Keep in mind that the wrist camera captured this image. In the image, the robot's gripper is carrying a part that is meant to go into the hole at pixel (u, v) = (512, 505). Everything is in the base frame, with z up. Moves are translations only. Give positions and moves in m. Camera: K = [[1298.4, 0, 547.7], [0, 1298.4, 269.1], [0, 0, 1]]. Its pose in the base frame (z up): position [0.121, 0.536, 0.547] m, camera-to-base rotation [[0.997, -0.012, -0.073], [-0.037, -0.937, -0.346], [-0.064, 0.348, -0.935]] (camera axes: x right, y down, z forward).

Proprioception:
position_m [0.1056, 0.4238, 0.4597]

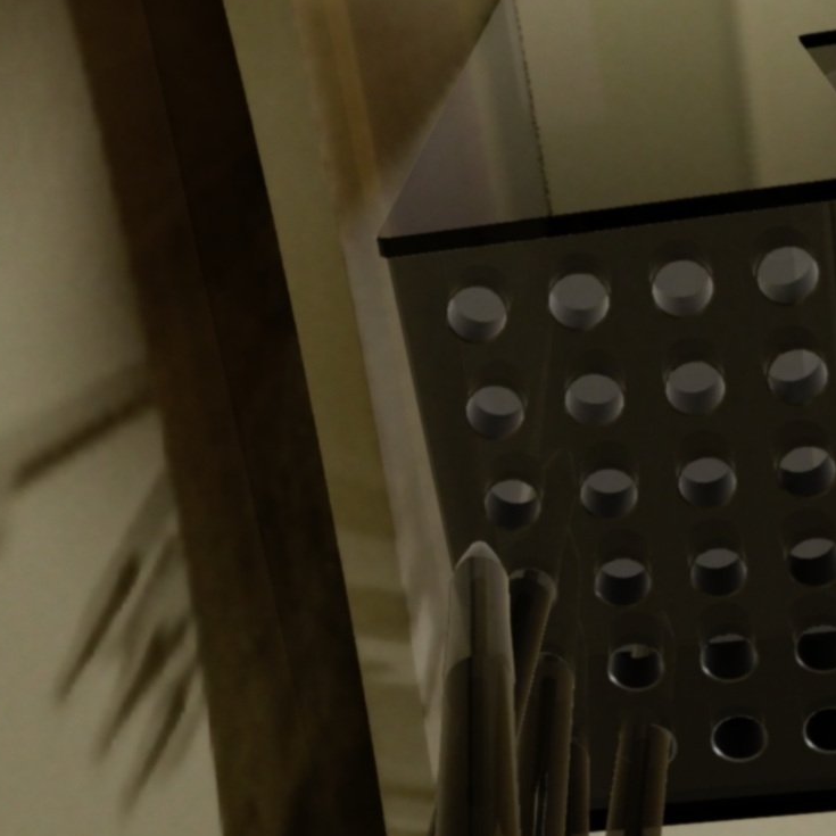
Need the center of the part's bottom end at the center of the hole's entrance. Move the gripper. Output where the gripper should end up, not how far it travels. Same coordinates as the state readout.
[0.1114, 0.4286, 0.4516]
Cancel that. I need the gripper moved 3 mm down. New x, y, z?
[0.1056, 0.4238, 0.4567]
